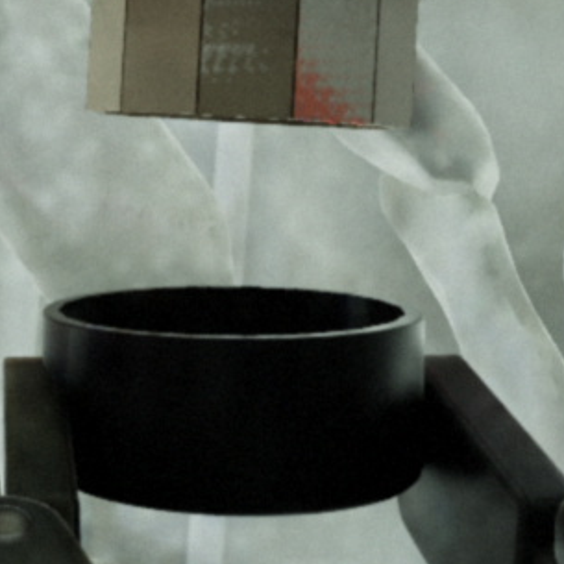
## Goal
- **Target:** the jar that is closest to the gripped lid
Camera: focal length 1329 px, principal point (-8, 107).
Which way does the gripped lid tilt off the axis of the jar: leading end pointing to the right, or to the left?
Left
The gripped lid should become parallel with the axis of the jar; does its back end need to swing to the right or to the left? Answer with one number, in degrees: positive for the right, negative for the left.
-5
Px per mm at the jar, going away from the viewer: 0.1
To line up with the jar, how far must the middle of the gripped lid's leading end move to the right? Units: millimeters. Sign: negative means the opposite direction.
1
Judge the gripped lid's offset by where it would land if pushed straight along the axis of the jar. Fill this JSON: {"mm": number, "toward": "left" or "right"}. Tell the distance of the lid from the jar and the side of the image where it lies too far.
{"mm": 1, "toward": "left"}
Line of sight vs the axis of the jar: 89°
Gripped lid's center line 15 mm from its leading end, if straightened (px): (220, 433)
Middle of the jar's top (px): (245, 121)
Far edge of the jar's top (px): (244, 123)
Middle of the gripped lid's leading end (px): (228, 308)
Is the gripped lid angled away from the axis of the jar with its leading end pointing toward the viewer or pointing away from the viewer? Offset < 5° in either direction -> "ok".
ok
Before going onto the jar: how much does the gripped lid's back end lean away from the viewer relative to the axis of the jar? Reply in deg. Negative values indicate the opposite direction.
1
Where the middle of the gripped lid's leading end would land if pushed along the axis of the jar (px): (239, 121)
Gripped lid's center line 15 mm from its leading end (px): (230, 433)
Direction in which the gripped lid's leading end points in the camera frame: [-0.02, -1.00, 0.01]
